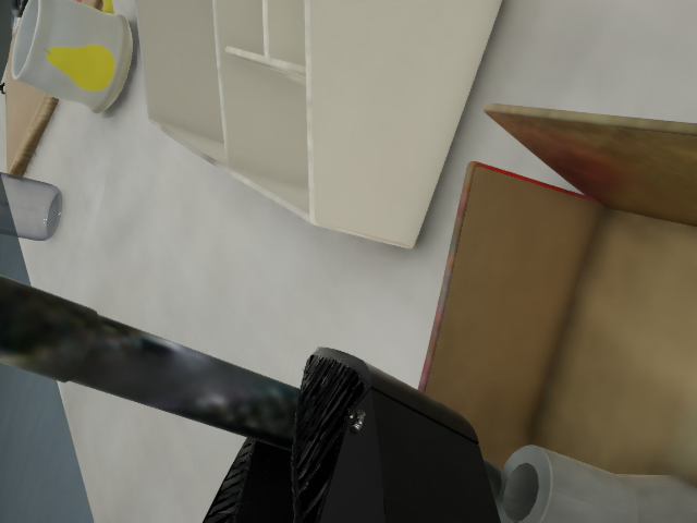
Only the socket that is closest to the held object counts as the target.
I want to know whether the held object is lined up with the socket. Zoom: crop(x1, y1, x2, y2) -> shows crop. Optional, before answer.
crop(430, 393, 560, 523)
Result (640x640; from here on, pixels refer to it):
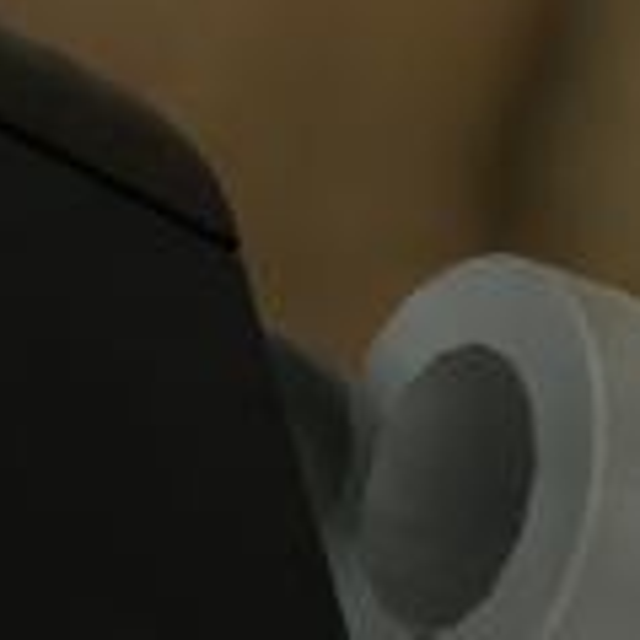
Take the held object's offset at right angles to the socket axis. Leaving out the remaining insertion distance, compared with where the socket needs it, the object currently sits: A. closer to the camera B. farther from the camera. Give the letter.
B
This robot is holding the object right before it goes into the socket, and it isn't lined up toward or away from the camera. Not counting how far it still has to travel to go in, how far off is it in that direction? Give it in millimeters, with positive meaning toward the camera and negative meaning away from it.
-14.5 mm
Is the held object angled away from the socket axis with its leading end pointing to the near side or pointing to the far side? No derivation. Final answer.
Far side
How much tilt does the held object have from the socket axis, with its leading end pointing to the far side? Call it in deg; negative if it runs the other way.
15
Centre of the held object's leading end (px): [282, 456]
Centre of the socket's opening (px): [446, 486]
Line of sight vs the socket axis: 57°
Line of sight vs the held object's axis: 45°
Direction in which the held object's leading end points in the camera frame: [0.78, 0.38, 0.49]
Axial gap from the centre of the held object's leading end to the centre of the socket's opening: 1.6 mm
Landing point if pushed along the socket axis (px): [306, 464]
